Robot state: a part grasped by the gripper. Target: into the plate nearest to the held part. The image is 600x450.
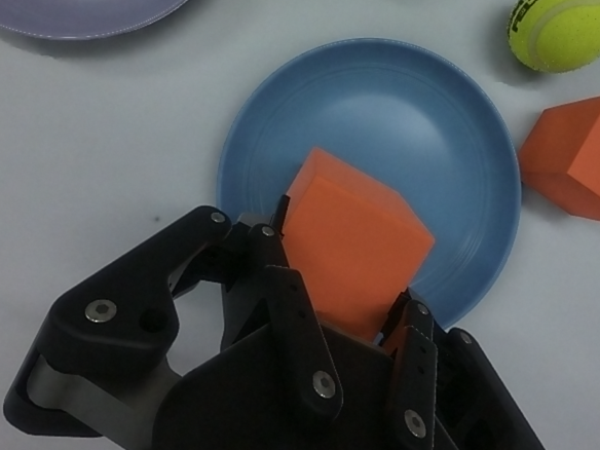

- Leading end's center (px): (331, 213)
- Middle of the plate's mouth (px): (376, 187)
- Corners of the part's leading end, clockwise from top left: (314, 145), (399, 192), (347, 278), (261, 235)
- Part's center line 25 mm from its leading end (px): (334, 231)
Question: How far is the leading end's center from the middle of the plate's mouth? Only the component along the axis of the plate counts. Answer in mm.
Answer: Unclear when looking along the axis: about 7 to 30 mm. A look from the side would help.
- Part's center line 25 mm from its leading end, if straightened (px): (333, 221)
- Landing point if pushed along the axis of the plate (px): (330, 210)
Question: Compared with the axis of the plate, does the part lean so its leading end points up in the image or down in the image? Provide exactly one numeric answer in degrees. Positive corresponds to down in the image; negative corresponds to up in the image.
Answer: -12
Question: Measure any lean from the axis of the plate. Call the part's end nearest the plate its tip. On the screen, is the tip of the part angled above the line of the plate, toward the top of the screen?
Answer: Yes
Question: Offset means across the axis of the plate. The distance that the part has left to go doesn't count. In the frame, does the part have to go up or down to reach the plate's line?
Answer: It has to go up in the frame.
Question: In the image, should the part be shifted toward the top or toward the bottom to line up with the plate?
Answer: Toward the top
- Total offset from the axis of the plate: 32.5 mm
